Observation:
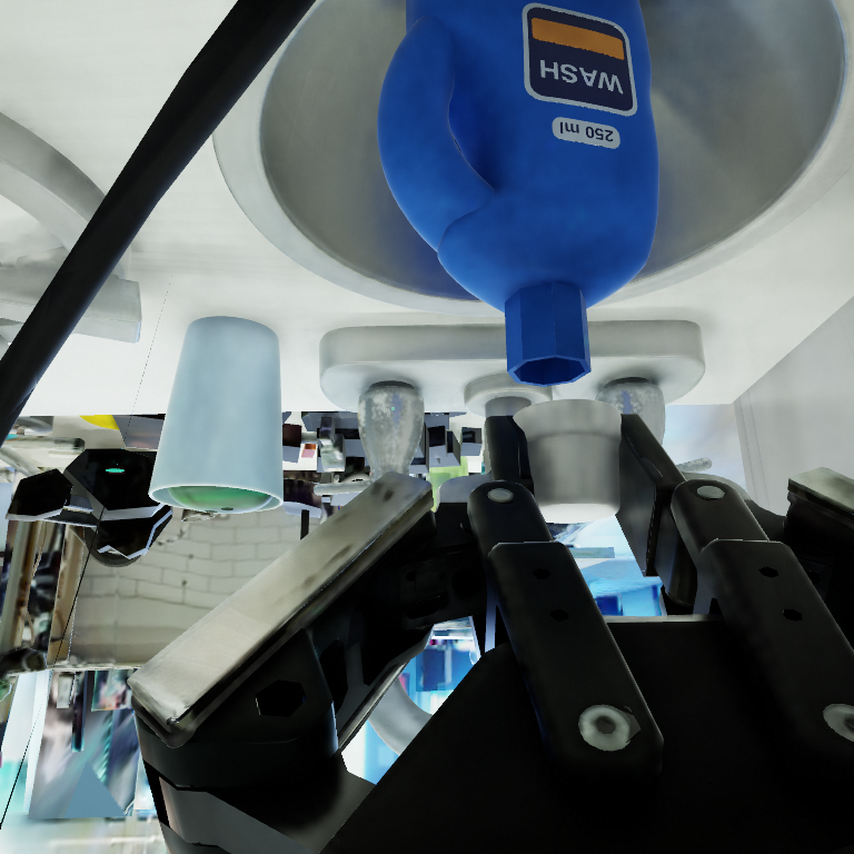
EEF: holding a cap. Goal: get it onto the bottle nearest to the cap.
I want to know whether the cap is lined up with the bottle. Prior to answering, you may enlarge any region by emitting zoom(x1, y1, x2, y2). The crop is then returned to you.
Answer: zoom(450, 300, 720, 570)
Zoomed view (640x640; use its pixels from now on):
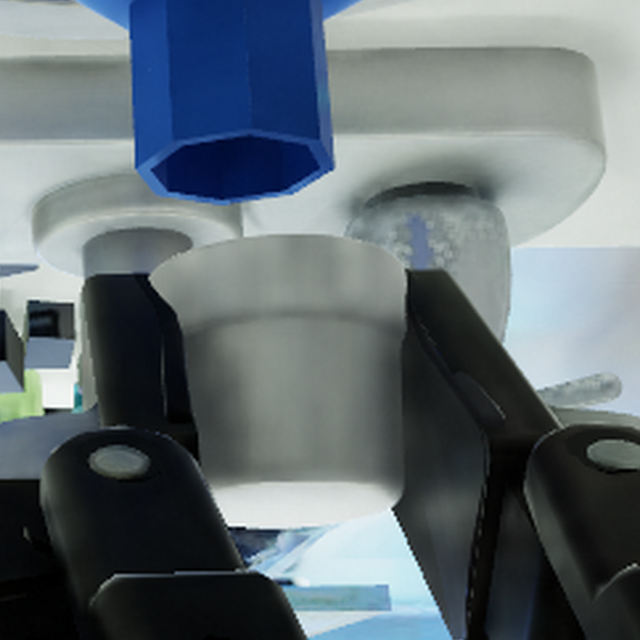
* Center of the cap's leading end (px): (273, 280)
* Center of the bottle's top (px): (234, 169)
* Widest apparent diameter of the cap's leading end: 260 px
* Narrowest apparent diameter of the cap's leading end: 89 px
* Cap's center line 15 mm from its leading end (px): (282, 425)
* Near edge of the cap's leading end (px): (270, 232)
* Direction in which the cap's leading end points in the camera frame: [0.00, -0.94, 0.34]
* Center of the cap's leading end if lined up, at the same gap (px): (242, 281)
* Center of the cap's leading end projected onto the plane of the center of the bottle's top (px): (264, 168)
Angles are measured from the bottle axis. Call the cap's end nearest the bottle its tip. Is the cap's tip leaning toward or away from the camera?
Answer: It's leaning away from the camera.
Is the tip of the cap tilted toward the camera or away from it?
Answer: away
